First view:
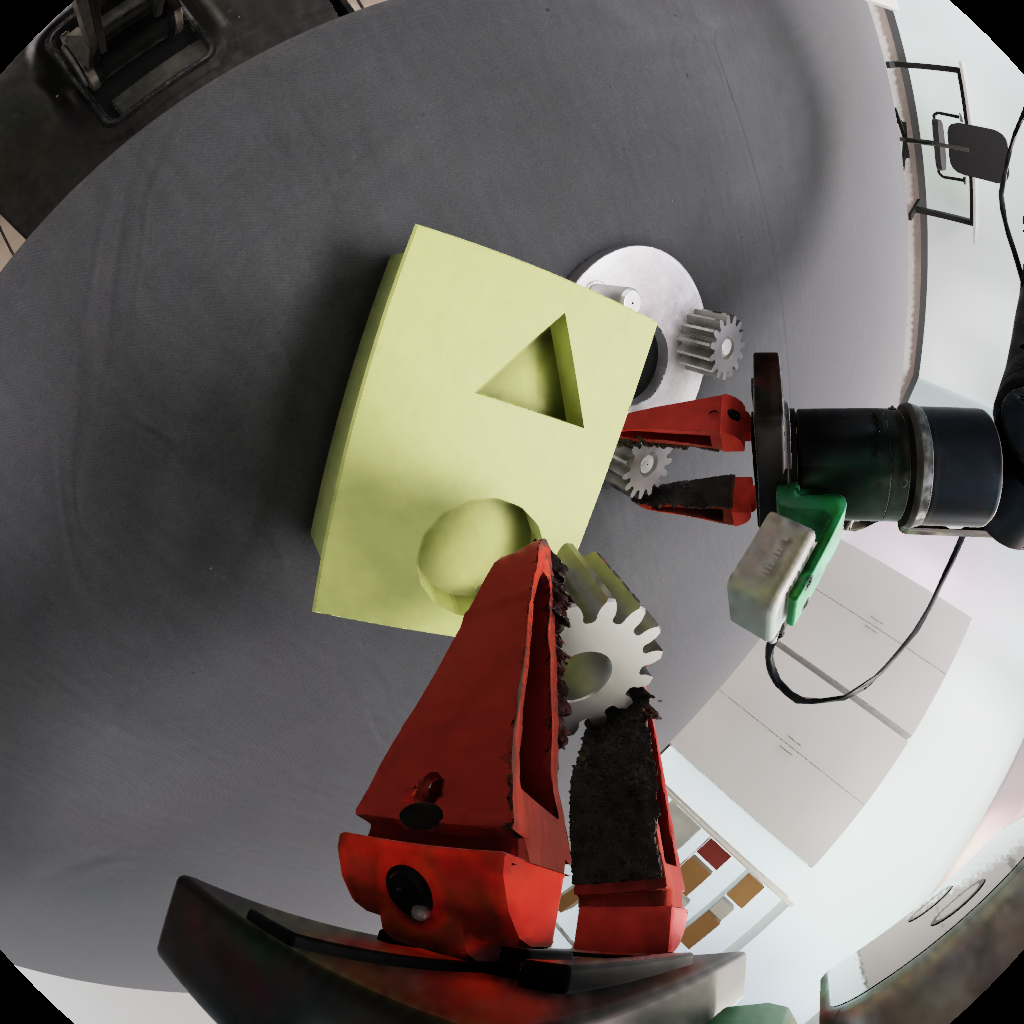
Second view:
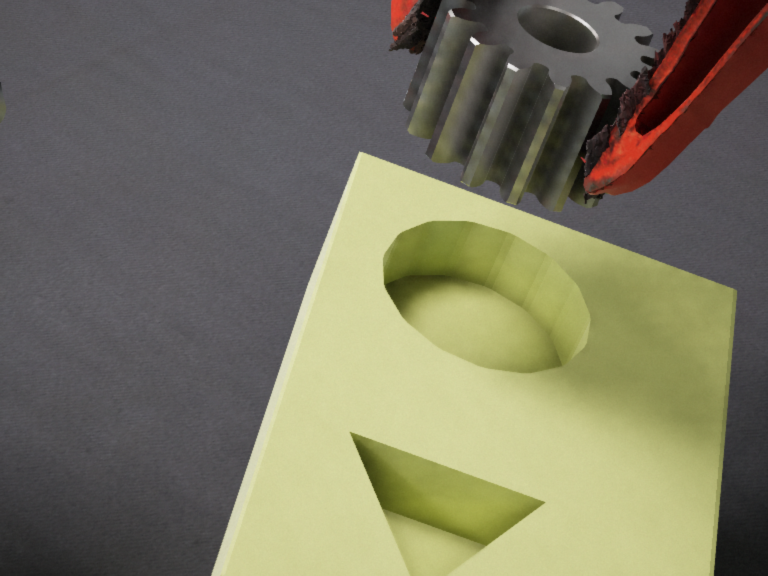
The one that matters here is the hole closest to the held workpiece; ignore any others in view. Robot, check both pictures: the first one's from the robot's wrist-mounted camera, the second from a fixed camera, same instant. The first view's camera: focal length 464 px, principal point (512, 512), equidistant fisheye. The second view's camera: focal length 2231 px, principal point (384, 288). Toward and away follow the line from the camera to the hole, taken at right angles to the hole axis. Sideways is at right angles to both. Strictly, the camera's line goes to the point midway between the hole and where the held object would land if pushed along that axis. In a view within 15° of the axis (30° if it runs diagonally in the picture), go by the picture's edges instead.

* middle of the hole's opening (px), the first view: (482, 560)
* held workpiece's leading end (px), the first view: (545, 613)
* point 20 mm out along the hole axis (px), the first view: (496, 588)
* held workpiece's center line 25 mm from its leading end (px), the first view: (579, 677)
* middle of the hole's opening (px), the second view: (487, 294)
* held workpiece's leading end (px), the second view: (510, 143)
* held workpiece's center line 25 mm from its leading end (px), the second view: (558, 29)
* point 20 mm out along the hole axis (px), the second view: (521, 218)
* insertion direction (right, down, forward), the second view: [-0.30, 0.72, 0.62]
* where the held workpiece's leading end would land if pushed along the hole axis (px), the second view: (445, 290)
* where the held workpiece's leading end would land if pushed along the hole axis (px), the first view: (508, 555)

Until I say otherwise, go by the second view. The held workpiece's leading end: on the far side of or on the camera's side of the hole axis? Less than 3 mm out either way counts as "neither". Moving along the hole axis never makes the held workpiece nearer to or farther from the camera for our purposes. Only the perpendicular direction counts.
camera's side

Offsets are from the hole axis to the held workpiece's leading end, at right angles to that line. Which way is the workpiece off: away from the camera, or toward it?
toward

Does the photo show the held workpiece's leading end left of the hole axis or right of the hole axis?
left

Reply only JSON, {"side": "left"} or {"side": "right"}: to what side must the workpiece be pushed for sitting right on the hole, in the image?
{"side": "right"}

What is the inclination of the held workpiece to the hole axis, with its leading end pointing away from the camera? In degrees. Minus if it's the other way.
-4.9

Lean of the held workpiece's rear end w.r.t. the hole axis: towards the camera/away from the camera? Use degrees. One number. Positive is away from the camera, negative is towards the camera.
4.9

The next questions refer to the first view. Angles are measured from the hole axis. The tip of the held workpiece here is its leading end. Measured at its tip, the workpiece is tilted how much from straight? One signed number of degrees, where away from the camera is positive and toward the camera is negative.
-3.9°
